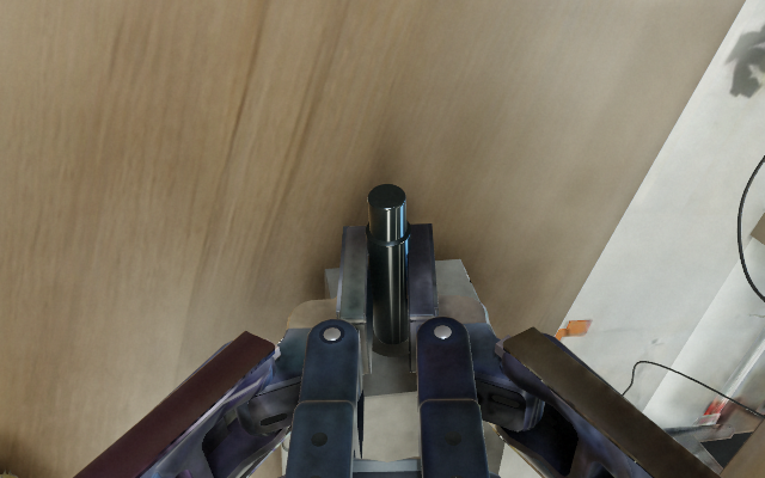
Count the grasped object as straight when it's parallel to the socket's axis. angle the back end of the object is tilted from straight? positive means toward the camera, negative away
+13°
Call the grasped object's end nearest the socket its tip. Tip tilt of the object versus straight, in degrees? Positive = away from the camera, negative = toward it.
+13°
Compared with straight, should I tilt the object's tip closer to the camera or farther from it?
Closer to the camera.
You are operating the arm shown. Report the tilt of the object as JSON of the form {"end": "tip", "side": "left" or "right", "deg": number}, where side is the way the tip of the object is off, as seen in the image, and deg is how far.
{"end": "tip", "side": "right", "deg": 4}
